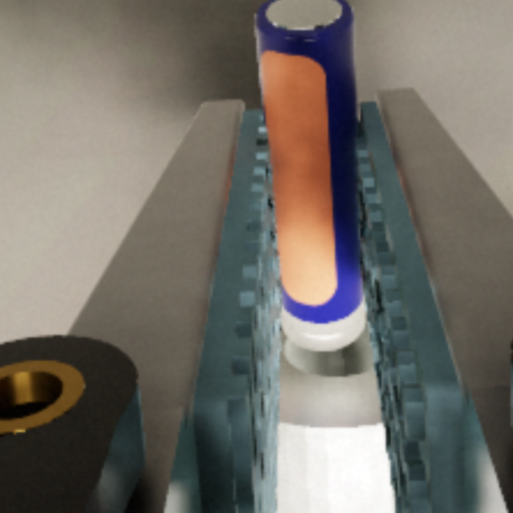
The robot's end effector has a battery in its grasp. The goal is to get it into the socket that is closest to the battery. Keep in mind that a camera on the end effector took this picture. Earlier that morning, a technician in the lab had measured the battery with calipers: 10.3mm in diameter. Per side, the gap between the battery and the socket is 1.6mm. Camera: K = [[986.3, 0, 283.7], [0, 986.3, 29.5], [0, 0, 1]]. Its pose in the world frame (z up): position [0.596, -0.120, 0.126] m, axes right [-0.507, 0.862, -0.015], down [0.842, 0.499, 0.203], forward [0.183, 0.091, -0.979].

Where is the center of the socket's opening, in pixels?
(337, 347)
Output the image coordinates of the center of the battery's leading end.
(324, 328)
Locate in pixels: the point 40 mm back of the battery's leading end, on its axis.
(306, 48)
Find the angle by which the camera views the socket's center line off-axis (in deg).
60°
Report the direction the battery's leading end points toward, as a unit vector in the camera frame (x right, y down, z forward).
[0.07, 0.88, 0.47]
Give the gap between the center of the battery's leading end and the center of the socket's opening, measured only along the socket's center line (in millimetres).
2.9 mm
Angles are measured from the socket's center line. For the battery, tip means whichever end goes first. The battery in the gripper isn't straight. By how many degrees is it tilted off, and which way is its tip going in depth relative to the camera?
16°, tip away from the camera
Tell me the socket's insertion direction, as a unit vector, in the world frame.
[0.84, 0.55, 0.00]
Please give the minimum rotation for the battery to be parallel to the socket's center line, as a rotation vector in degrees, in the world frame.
[9, -14, -1]
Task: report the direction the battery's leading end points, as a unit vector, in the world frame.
[0.79, 0.54, -0.28]
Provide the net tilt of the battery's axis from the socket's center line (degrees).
16°
